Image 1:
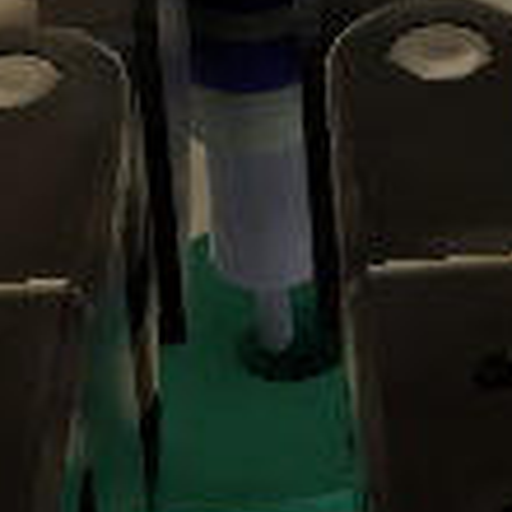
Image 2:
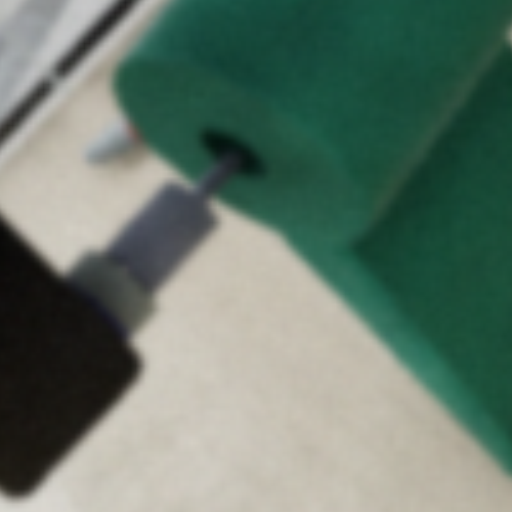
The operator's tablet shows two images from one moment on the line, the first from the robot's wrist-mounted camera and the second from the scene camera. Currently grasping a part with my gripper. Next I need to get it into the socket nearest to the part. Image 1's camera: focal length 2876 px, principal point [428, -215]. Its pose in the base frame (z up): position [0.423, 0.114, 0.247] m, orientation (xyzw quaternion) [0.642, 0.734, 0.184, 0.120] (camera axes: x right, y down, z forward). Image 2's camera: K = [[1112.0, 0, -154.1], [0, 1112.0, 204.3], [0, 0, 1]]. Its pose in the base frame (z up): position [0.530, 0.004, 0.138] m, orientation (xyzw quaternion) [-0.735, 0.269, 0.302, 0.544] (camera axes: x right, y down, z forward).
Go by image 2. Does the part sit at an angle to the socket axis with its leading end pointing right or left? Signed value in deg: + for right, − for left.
5

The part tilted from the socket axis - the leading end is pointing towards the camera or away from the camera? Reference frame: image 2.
Towards

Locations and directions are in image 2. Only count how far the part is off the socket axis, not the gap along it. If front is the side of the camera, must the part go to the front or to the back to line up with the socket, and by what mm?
To the back, 1.5 mm.
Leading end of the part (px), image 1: [276, 348]
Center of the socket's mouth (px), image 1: [297, 342]
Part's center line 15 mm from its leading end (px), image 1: [263, 176]
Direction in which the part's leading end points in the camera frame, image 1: [0.03, 0.88, 0.47]
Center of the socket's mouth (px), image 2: [232, 154]
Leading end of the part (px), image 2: [239, 152]
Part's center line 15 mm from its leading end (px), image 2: [155, 243]
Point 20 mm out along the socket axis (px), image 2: [136, 281]
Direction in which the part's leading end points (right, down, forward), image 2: [0.68, -0.73, 0.04]
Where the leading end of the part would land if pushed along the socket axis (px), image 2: [239, 152]
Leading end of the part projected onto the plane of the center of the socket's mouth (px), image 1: [276, 348]

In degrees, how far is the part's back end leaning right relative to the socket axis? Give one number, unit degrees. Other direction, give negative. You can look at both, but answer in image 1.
6

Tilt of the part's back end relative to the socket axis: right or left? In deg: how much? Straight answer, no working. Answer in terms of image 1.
6 degrees right
